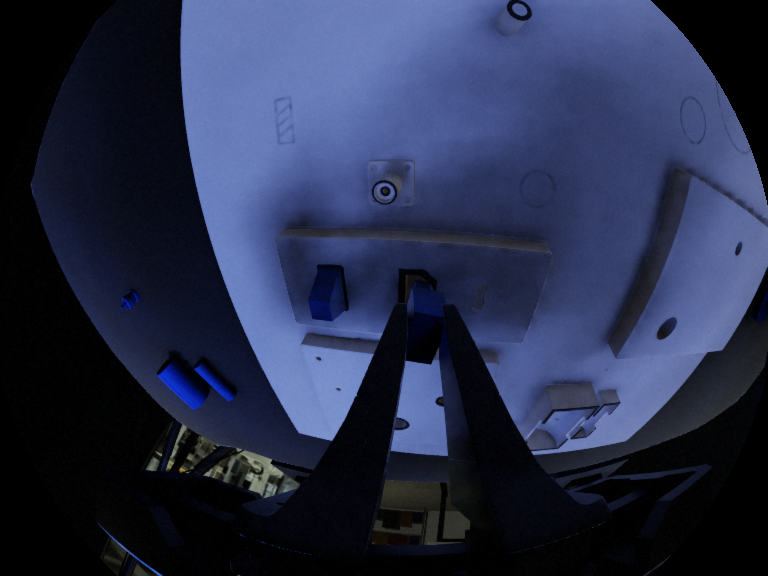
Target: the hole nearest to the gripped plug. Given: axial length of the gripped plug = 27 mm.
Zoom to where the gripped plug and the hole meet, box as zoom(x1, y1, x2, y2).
zoom(380, 280, 490, 390)
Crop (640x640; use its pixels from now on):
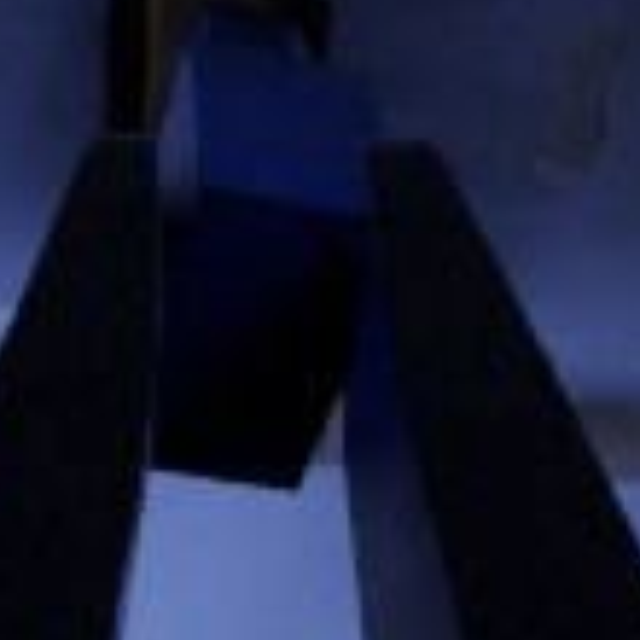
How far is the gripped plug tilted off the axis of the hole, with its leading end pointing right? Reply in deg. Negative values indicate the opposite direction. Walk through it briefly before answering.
Leading end at x=227, y=109
20 mm back along its center line: x=245, y=280
If it were straight, that would be at x=206, y=300
The difference has a component of 36.1 px right
At about 16.33 px/mm, that's 36.1 / 16.33 = 2.2 mm
Its back end leans asin(2.2 / 20) = 6° that way, so its leading end points left
Final answer: -6
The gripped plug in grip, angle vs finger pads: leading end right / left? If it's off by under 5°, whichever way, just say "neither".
neither
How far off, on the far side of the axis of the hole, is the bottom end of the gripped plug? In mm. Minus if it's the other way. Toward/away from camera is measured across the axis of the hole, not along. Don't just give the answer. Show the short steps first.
Leading end at x=227, y=109, hole at x=209, y=84
Gap along the axis ≈ 2.7 mm
Pushed straight in, it lands at x=229, y=87
Its miss has a component of 1.3 px away from the camera
Scale that way ≈ 11.2 px/mm
Offset = 1.3 / 11.2 = 0.1 mm
Final answer: 0.1
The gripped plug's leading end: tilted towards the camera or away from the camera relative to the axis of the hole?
away
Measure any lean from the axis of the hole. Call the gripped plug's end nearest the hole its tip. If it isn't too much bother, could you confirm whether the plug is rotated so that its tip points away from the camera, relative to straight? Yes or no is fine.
Yes
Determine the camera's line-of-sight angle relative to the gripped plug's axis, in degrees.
32°
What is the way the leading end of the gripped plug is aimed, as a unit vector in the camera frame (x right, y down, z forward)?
[0.05, -0.49, 0.87]
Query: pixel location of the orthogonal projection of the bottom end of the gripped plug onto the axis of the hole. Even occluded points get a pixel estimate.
x=207, y=105
